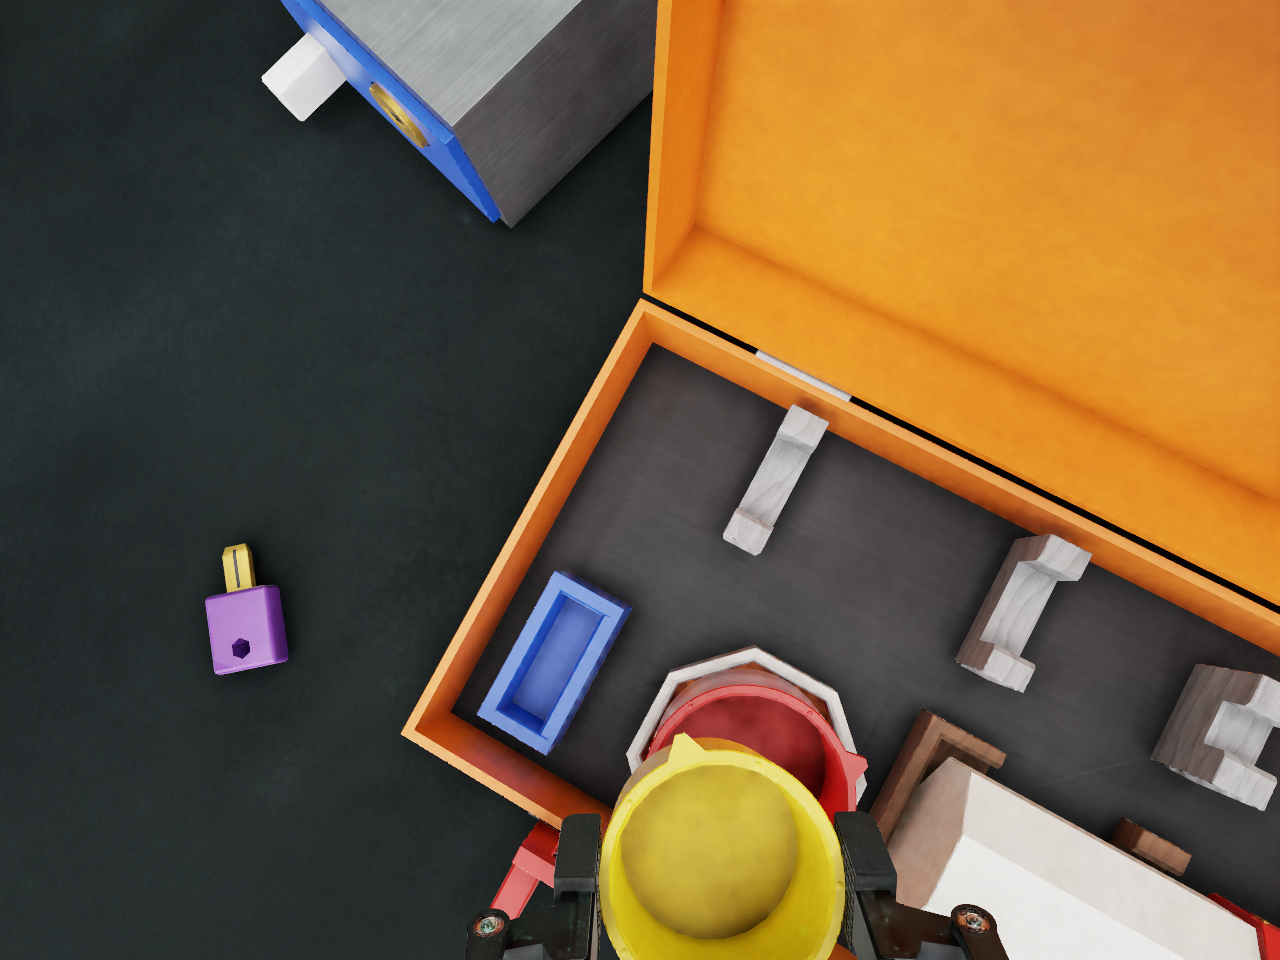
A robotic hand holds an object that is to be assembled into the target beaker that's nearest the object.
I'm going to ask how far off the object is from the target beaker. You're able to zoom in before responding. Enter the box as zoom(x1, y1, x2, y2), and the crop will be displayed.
zoom(450, 470, 940, 960)
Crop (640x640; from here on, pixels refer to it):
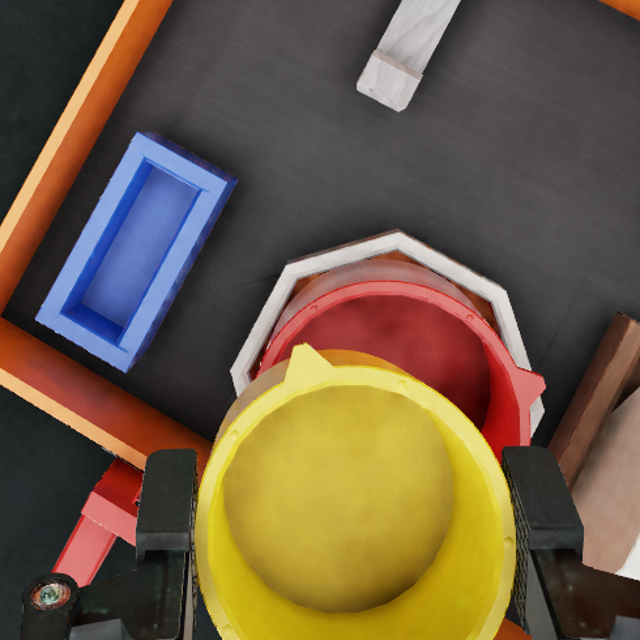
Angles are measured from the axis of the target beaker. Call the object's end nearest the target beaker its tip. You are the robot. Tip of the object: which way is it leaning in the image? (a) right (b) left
b
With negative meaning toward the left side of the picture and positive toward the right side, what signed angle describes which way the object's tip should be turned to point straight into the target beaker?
+4.2°
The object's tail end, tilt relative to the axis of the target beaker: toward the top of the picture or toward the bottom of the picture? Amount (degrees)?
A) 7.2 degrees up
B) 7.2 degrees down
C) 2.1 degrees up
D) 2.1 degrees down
A
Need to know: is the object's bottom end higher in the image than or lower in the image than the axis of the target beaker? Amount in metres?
lower, 0.0074 m
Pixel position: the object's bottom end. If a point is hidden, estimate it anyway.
(336, 483)
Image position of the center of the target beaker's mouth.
(388, 423)
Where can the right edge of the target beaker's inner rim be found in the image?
(518, 426)
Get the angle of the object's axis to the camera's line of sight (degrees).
10.0 degrees
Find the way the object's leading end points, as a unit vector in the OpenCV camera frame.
[0.02, 0.25, 0.97]
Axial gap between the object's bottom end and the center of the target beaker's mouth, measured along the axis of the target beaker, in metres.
Hard to tell from nearly end-on: probably 0.0020 to 0.0260 m. A side view would settle it.
